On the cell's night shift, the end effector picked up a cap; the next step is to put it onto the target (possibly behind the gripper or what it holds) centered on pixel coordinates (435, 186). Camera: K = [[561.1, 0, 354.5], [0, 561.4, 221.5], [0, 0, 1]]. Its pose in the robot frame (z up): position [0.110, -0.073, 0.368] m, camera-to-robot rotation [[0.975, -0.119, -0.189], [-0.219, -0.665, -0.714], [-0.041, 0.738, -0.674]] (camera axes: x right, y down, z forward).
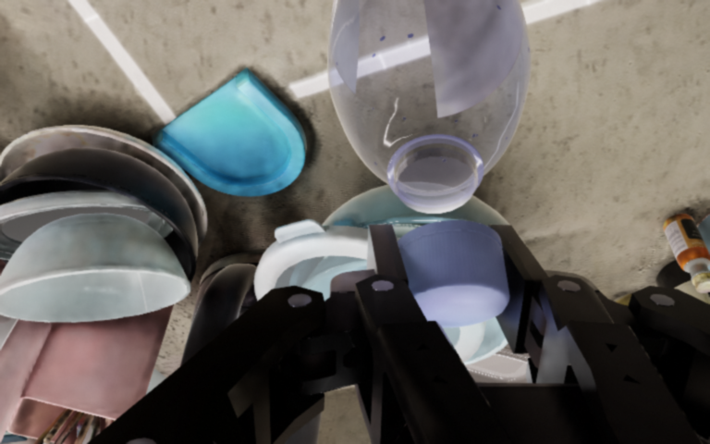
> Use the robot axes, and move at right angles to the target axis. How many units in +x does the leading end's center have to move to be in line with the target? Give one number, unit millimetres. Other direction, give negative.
-1.7
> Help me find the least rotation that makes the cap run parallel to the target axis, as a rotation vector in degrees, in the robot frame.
[-11, -1, 0]
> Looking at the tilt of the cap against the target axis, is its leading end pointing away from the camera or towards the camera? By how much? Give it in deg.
11 deg towards
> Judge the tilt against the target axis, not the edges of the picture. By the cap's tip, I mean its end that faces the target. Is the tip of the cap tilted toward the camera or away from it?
toward
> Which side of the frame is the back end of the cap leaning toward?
Right
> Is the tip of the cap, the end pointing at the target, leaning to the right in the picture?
No
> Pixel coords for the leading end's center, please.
(446, 248)
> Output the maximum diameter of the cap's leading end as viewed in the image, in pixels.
108
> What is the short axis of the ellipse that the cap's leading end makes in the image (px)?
52
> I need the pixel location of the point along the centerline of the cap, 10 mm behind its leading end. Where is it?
(450, 279)
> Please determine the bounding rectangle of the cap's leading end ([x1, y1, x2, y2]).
[393, 219, 501, 272]
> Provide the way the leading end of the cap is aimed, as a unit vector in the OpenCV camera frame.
[-0.02, -0.85, 0.53]
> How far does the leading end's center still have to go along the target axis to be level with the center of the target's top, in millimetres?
24.7 mm
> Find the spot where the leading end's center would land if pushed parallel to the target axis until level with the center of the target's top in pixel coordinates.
(441, 187)
